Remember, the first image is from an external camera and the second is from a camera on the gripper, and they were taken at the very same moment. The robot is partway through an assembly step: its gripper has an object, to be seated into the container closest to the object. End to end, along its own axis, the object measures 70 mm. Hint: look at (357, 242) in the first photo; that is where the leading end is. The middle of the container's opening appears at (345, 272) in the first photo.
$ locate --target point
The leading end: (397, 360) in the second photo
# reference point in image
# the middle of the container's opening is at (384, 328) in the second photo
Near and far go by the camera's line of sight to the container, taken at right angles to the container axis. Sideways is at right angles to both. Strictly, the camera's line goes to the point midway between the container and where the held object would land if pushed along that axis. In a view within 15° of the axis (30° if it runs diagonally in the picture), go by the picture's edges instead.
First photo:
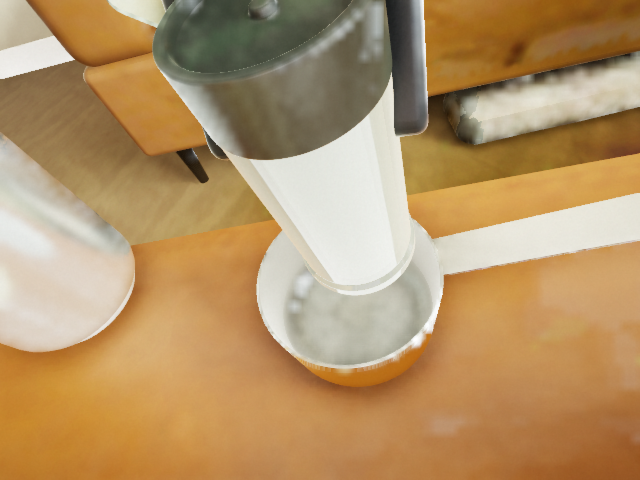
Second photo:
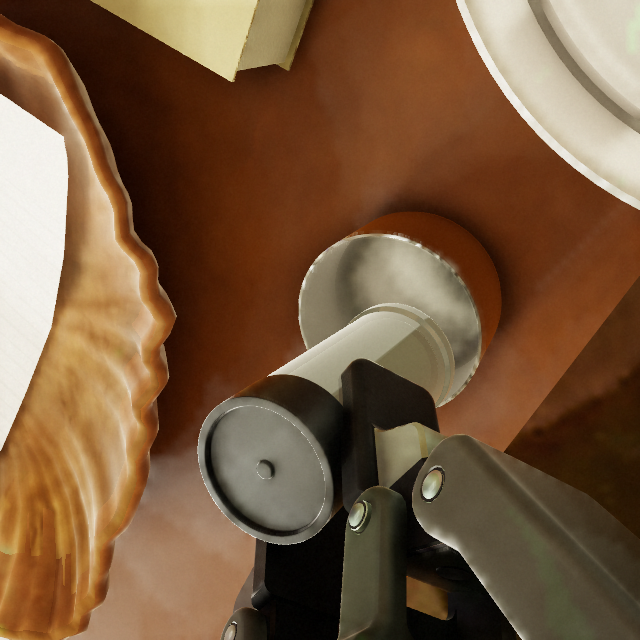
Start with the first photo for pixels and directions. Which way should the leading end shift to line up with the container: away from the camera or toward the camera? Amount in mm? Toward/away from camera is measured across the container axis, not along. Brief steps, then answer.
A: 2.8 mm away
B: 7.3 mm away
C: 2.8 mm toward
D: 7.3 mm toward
The first photo: leading end at (357, 242), container at (345, 272)
The second photo: leading end at (397, 360), container at (384, 328)
Let g be the gap along the axis, d the offset away from the first photo's camera, and s the offset to the right in the first photo
s ≈ 5.7 mm
In the first photo it looks 7.3 mm out along the axis: 0.49 g + 0.87 d - 0.05 s = 7.3
In the second photo it looks 4.1 mm out along the axis: 0.53 g - 0.26 d + 0.81 s = 4.1
Solving: g = 2.6 mm, d = 7.3 mm
Answer: D
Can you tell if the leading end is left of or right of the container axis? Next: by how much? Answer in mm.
5.7 mm right
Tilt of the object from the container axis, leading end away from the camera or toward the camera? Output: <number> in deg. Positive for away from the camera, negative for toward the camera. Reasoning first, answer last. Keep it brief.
Leading end at (357, 242)
50 mm back along its center line: (305, 114)
If it were straight, that would be at (325, 94)
The difference has a component of 12.4 px toward the camera
At about 3.34 px/mm, that's 12.4 / 3.34 = 3.7 mm
Its back end leans asin(3.7 / 50) = 4° that way, so its leading end points away from the camera
Answer: 4
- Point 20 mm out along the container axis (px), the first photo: (333, 234)
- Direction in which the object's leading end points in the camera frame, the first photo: [0.27, 0.46, 0.84]
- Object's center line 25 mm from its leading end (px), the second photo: (359, 392)
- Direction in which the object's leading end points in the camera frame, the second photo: [0.47, -0.27, 0.84]
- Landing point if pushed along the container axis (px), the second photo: (400, 356)
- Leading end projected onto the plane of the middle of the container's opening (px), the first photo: (358, 247)
